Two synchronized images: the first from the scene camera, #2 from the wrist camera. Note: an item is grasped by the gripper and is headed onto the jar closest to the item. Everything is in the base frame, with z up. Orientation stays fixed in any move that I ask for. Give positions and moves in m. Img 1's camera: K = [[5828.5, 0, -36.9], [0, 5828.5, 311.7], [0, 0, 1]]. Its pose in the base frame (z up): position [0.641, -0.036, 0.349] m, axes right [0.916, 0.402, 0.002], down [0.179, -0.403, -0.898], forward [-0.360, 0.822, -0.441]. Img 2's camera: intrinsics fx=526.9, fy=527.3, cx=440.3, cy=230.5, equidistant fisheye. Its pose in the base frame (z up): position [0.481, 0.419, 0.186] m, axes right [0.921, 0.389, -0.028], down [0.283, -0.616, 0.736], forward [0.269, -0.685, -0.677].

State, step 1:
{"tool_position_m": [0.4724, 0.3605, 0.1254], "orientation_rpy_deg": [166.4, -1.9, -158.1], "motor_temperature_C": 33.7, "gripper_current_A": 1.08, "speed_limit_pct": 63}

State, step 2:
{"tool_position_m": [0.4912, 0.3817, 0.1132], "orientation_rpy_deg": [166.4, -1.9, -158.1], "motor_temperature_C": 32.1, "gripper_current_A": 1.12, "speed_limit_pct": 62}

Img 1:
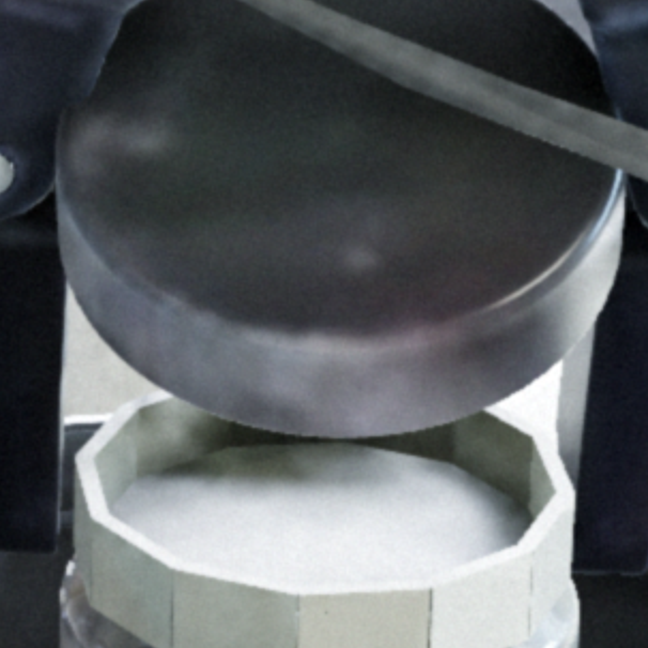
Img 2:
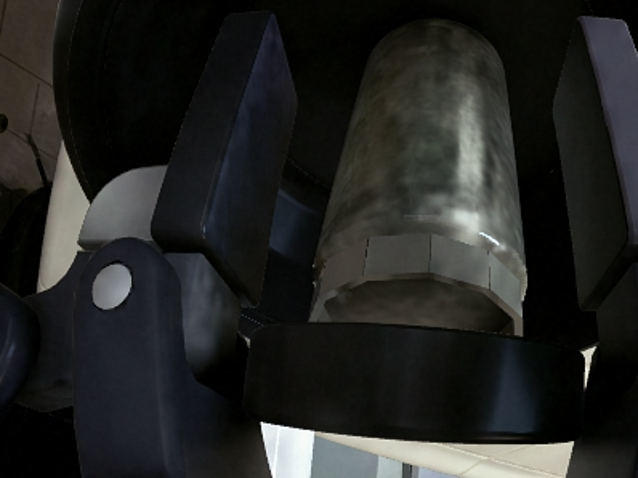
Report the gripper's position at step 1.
[0.4724, 0.3605, 0.1254]
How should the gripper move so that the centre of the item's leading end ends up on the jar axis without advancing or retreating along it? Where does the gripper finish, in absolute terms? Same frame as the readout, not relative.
[0.4966, 0.3648, 0.1132]
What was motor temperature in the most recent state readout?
32.1 C
